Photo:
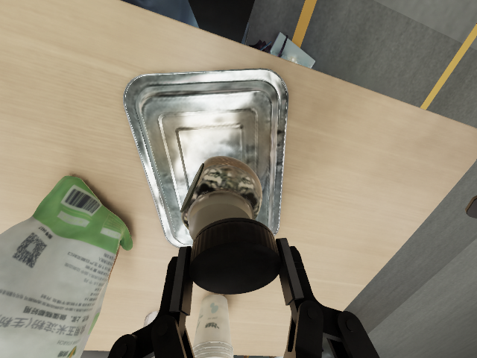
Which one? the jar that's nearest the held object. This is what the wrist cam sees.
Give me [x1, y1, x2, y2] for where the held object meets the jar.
[180, 160, 340, 320]
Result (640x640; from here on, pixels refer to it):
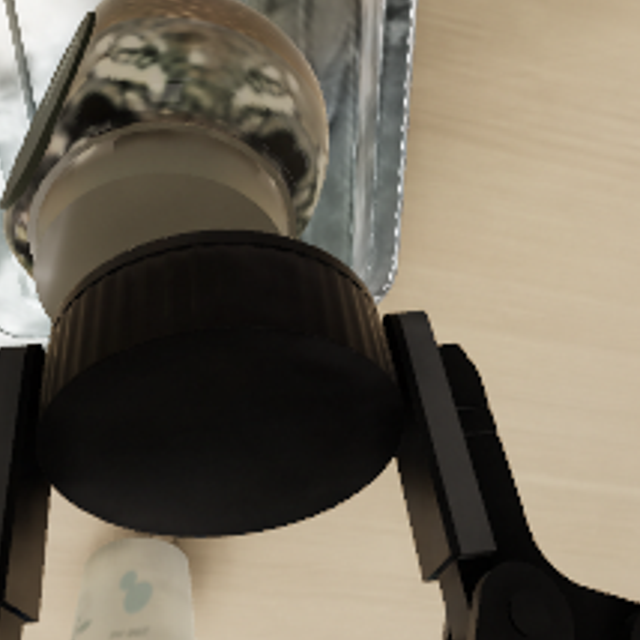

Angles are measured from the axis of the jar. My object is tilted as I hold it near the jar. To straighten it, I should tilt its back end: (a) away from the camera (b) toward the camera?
b

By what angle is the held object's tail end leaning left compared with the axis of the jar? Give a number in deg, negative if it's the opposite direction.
0
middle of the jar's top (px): (163, 278)
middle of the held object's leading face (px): (216, 347)
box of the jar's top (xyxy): [32, 172, 290, 369]
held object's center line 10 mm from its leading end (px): (219, 395)
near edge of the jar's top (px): (159, 171)
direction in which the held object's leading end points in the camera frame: [-0.07, -0.53, 0.84]
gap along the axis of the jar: 19.3 mm
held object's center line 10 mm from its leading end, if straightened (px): (219, 391)
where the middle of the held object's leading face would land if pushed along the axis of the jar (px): (212, 277)
